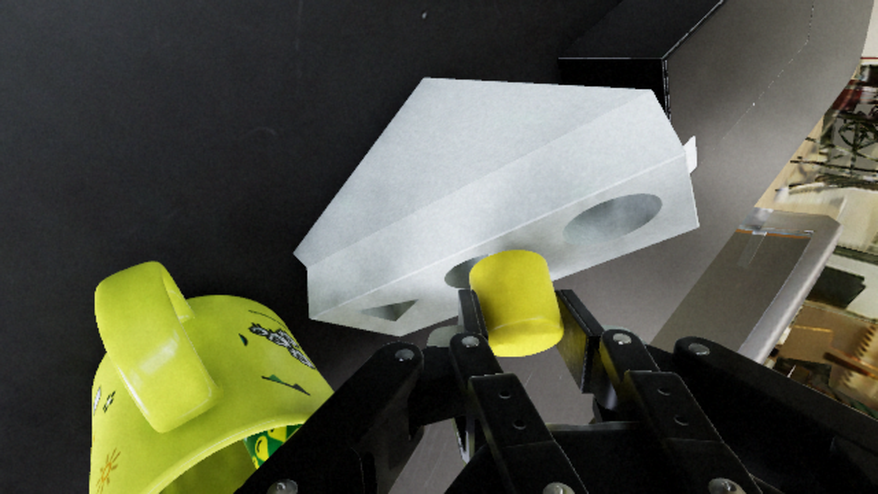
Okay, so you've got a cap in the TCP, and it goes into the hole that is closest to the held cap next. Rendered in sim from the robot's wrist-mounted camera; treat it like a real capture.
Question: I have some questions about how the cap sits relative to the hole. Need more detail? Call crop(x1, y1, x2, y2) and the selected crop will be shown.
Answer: crop(400, 170, 650, 420)
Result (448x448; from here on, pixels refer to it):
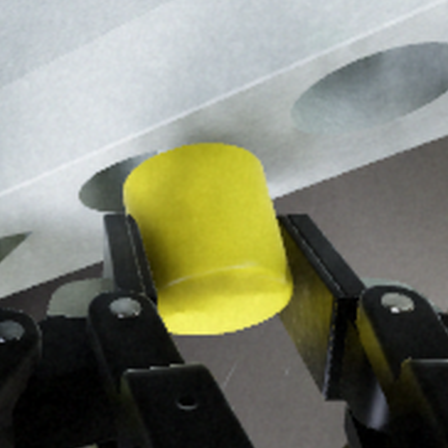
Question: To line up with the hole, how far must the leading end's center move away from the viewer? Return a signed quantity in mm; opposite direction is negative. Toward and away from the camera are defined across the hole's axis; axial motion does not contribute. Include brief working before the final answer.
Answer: Leading end at [192, 184], hole at [153, 182]
Gap along the axis ≈ 4.0 mm
Pushed straight in, it lands at [188, 167]
Its miss has a component of 6.2 px toward the viewer
Scale that way ≈ 1.63 px/mm
Offset = 6.2 / 1.63 = 3.8 mm
Final answer: 3.8
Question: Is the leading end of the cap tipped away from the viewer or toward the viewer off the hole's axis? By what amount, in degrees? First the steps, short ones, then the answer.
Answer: If it were straight, the cap would be seen about 69° from end-on
It's seen about 58° from end-on
Its rear end leans 69 - 58 = 11° toward the viewer, so its leading end points away from the viewer
Final answer: away, 11°
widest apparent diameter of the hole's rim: 154 px
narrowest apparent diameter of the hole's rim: 56 px
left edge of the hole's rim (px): [79, 201]
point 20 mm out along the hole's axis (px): [173, 265]
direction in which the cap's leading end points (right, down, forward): [-0.07, -0.80, 0.60]
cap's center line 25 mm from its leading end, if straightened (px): [222, 292]
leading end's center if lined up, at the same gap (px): [157, 198]
